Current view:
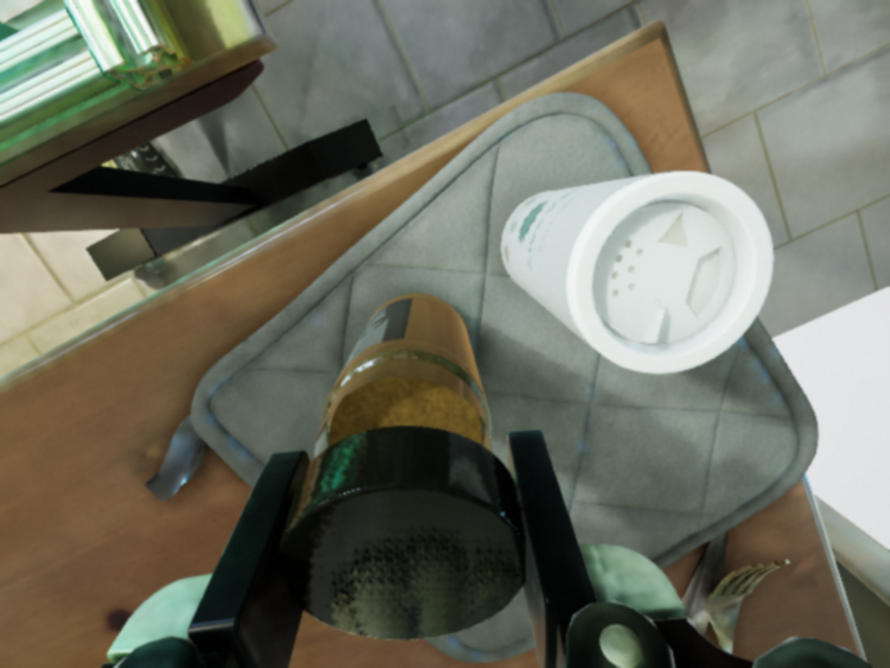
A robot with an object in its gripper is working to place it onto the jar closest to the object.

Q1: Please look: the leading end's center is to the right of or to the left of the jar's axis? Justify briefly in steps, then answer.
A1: Leading end at (408, 509), jar at (406, 440)
Gap along the axis ≈ 21.8 mm
Pushed straight on, it lands at (412, 451)
Its miss has a component of 6.9 px right
Scale that way ≈ 4.09 px/mm
Offset = 6.9 / 4.09 = 1.7 mm
Answer: Right

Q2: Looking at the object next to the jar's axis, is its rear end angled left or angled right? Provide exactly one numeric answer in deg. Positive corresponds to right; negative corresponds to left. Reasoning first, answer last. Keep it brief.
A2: Leading end at (408, 509)
10 mm back along its center line: (406, 555)
If it were straight, that would be at (405, 545)
The difference has a component of 1.5 px right
At about 5.59 px/mm, that's 1.5 / 5.59 = 0.3 mm
Its rear end leans asin(0.3 / 10) = 2° that way, so its leading end points left
Answer: +2

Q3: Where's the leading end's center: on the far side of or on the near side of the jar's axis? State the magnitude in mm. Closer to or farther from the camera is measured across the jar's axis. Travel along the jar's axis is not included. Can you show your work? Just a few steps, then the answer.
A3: Leading end at (408, 509), jar at (406, 440)
Gap along the axis ≈ 21.8 mm
Pushed straight on, it lands at (412, 451)
Its miss has a component of 11.1 px to the far side
Scale that way ≈ 3.65 px/mm
Offset = 11.1 / 3.65 = 3.0 mm
Answer: 3.0 mm to the far side

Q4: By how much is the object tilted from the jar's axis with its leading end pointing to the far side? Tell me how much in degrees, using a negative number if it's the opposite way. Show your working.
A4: Leading end at (408, 509)
10 mm back along its center line: (406, 555)
If it were straight, that would be at (405, 545)
The difference has a component of 10.9 px to the far side
At about 4.64 px/mm, that's 10.9 / 4.64 = 2.3 mm
Its rear end leans asin(2.3 / 10) = 13° that way, so its leading end points to the near side
Answer: -13

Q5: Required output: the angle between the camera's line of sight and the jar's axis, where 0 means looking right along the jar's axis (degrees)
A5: 29

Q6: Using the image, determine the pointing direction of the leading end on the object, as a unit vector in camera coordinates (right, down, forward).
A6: [-0.04, -0.50, 0.87]

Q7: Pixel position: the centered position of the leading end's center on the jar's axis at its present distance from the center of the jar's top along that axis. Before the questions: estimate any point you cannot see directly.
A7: (400, 495)

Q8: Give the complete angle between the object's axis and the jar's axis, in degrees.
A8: 14
